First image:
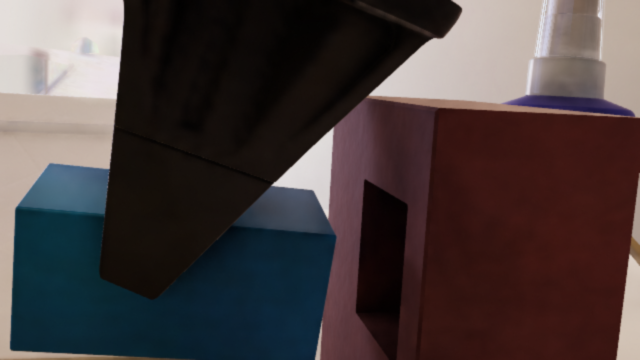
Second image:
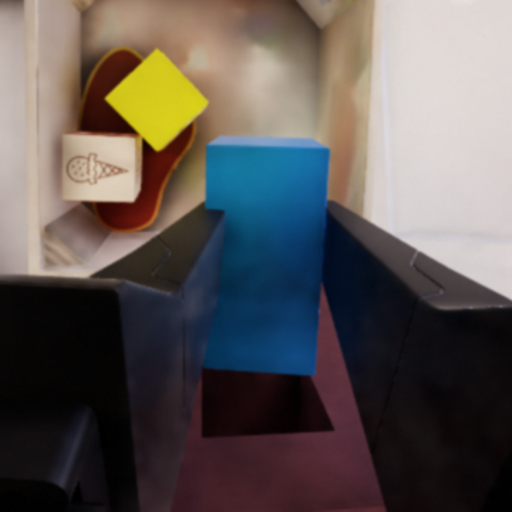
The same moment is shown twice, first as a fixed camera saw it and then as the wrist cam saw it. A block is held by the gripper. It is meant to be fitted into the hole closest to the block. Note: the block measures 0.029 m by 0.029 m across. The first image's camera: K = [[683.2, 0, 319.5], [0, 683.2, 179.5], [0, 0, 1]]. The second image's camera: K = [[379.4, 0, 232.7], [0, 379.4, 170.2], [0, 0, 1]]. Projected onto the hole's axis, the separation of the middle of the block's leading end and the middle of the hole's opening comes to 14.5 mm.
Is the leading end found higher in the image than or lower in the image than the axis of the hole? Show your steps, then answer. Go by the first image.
Leading end at [314, 272], hole at [378, 265]
Gap along the axis ≈ 14.5 mm
Pushed straight in, it lands at [378, 272]
Its miss has a component of 7.4 px down in the image
Scale that way ≈ 4.51 px/mm
Offset = 7.4 / 4.51 = 1.6 mm
So: Lower
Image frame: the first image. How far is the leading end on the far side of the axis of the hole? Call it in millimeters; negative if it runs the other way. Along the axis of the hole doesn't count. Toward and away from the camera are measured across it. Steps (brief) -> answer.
The first image: leading end at [314, 272], hole at [378, 265]
The second image: leading end at [258, 339], hole at [259, 389]
Let g be the gap along the axis, d the offset away from the first image's camera, and s the offset downward in the first image
s ≈ 1.6 mm
In the first image it looks 14.0 mm out along the axis: 0.96 g + 0.28 d = 14.0
In the second image it looks -0.4 mm across the axis (right is positive): 0.9 d - 0.43 s = -0.4
Solving: g = 14.5 mm, d = 0.3 mm
So: +0.3
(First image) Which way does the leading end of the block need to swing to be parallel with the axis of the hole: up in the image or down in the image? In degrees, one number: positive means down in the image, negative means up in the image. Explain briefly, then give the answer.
Leading end at [314, 272]
50 mm back along its center line: [75, 254]
If it were straight, that would be at [74, 272]
The difference has a component of 18.3 px up in the image
At about 4.93 px/mm, that's 18.3 / 4.93 = 3.7 mm
Its tail end leans asin(3.7 / 50) = 4° that way, so its leading end points down in the image
So: -4
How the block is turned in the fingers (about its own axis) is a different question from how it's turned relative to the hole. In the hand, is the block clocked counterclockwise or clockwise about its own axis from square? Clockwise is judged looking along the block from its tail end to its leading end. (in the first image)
Clockwise
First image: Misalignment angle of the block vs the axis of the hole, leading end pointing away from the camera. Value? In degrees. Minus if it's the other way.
+1
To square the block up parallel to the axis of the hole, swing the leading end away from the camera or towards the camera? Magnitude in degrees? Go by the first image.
Towards, 1°
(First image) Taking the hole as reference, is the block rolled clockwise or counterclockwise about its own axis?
Clockwise
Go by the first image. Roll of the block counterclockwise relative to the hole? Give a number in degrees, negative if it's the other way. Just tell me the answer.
-9
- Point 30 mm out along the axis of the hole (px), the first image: [244, 264]
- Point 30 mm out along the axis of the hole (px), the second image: [261, 291]
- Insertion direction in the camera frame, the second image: [-0.01, 1.00, 0.09]
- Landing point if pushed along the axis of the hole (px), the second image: [257, 385]
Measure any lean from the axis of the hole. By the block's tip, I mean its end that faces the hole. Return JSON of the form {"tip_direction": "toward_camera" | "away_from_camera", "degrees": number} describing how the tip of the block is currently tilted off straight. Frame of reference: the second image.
{"tip_direction": "away_from_camera", "degrees": 4}
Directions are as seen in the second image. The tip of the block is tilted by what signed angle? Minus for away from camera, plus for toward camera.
-4°
